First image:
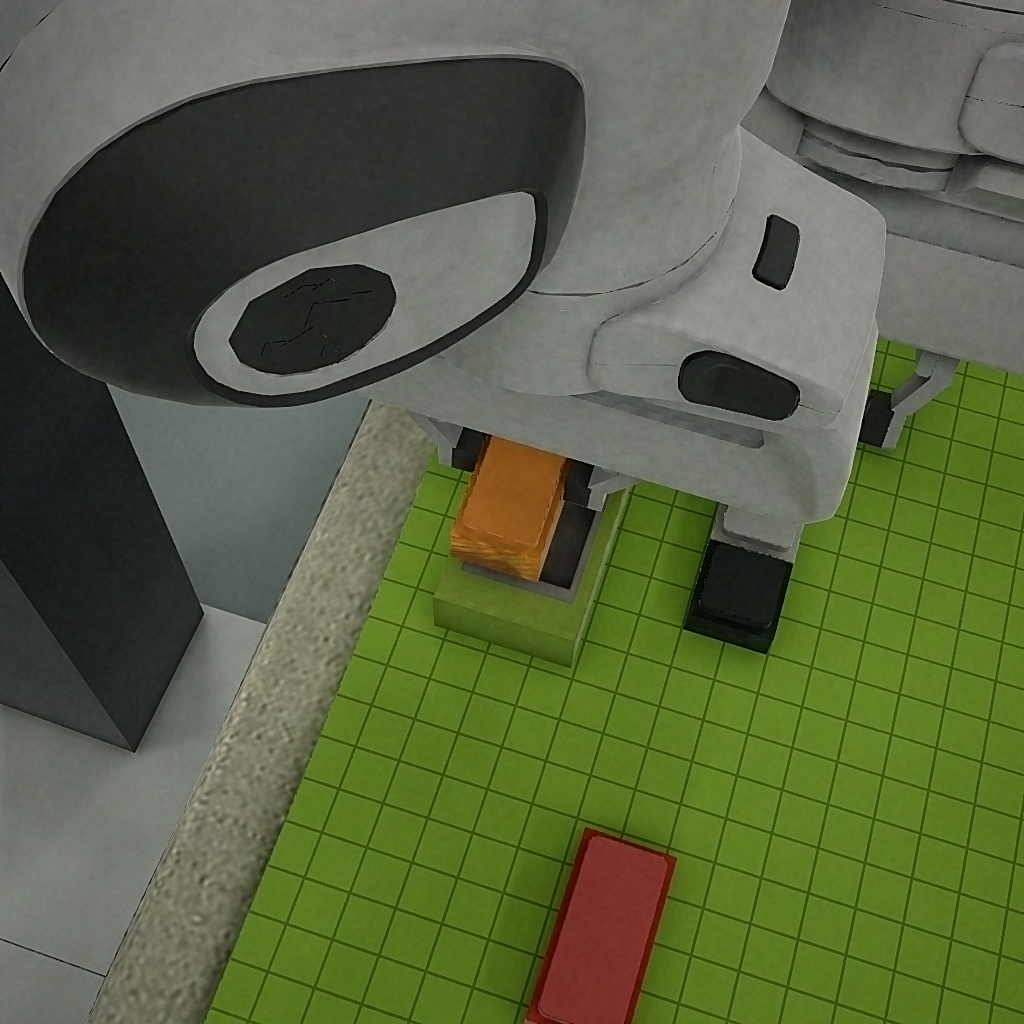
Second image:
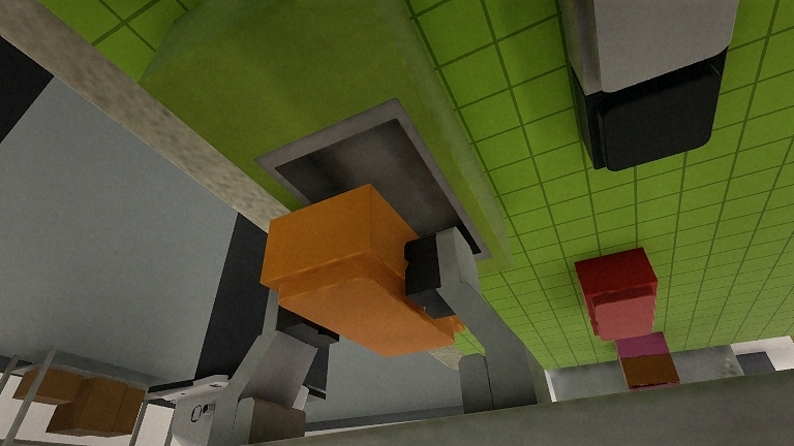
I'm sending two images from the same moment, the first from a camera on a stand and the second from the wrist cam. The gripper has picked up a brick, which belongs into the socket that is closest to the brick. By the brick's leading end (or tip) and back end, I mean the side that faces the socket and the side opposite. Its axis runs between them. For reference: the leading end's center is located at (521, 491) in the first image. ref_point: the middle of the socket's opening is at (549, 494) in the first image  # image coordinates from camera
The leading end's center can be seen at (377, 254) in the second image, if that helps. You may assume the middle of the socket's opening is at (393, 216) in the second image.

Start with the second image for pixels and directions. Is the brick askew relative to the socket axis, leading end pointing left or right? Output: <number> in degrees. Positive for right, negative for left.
-1
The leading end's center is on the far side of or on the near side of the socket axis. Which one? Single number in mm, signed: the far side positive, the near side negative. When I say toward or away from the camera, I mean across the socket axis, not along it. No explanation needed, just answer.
9.8
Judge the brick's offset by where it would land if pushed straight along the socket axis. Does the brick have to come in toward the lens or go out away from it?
in
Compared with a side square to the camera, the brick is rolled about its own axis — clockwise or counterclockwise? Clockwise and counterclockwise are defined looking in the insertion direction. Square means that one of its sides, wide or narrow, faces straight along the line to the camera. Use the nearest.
Counterclockwise
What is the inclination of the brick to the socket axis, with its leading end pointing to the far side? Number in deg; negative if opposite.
-1
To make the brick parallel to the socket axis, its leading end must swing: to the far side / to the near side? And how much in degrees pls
1° to the far side
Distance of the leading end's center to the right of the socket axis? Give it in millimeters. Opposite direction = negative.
-5.0
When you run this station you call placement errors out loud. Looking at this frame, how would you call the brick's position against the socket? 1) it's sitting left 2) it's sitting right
1
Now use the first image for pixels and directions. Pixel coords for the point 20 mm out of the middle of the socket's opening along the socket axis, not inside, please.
(552, 467)
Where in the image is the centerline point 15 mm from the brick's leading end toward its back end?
(522, 472)
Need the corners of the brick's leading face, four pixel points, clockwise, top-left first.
(505, 406), (588, 429), (537, 582), (450, 556)
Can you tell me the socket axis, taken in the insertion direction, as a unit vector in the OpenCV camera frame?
[-0.03, 0.46, 0.89]
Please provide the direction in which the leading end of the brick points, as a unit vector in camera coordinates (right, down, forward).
[-0.02, 0.43, 0.90]
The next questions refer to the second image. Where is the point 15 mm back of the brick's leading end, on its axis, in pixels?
(378, 298)
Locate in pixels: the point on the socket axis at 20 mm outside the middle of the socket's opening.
(394, 273)
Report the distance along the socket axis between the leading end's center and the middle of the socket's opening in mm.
7.6 mm
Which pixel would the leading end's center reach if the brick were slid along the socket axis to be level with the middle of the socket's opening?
(377, 234)
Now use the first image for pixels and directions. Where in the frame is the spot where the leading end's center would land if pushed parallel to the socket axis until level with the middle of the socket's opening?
(520, 501)
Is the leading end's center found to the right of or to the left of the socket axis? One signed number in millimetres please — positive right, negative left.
-10.3
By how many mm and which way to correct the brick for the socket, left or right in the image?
10.3 mm right
